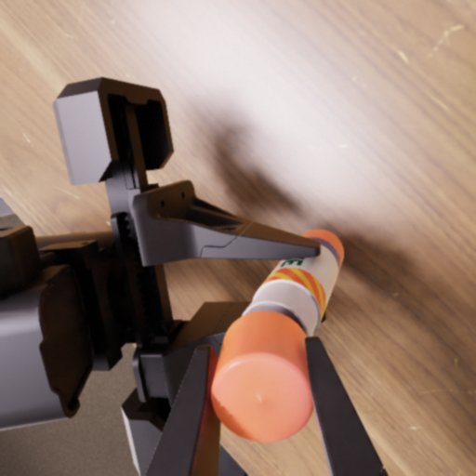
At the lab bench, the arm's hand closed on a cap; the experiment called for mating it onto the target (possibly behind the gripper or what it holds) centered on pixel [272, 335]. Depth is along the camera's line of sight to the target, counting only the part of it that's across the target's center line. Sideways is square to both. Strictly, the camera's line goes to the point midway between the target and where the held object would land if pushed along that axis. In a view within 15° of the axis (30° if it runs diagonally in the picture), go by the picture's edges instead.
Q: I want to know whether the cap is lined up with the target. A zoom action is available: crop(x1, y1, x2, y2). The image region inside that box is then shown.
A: crop(190, 230, 350, 390)
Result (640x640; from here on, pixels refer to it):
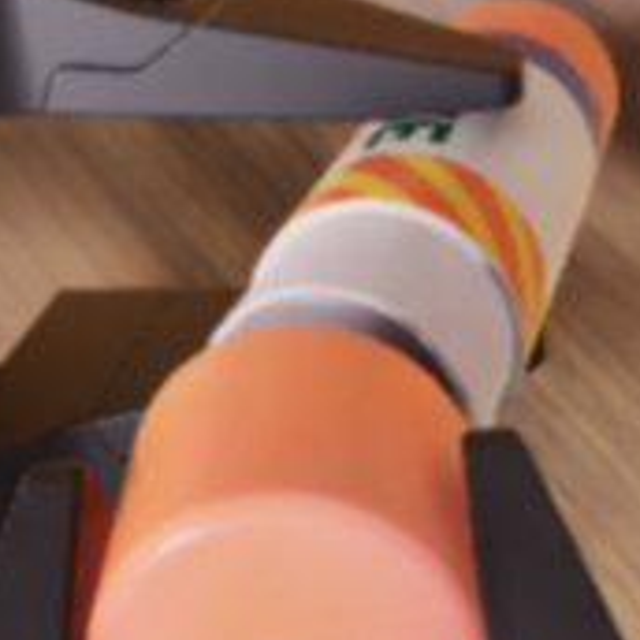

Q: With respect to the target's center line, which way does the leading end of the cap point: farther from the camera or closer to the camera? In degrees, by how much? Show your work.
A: Leading end at x=304, y=482
10 mm back along its center line: x=298, y=554
If it were straight, that would be at x=265, y=552
The difference has a component of 12.5 px closer to the camera
At about 11.19 px/mm, that's 12.5 / 11.19 = 1.1 mm
Its tail end leans asin(1.1 / 10) = 6° that way, so its leading end points farther from the camera
Final answer: Farther, 6 degrees

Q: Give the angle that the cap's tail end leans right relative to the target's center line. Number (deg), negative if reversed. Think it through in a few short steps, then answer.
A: Leading end at x=304, y=482
10 mm back along its center line: x=298, y=554
If it were straight, that would be at x=265, y=552
The difference has a component of 30.3 px right
At about 13.96 px/mm, that's 30.3 / 13.96 = 2.2 mm
Its tail end leans asin(2.2 / 10) = 13° that way, so its leading end points left
Final answer: 13

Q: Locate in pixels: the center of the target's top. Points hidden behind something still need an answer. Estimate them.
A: x=331, y=422

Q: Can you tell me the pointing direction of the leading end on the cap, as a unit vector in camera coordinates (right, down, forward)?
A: [0.10, -0.26, 0.96]

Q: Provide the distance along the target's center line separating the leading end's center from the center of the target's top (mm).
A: 9.7 mm

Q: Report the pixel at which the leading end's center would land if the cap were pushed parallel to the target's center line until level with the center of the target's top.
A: x=336, y=423
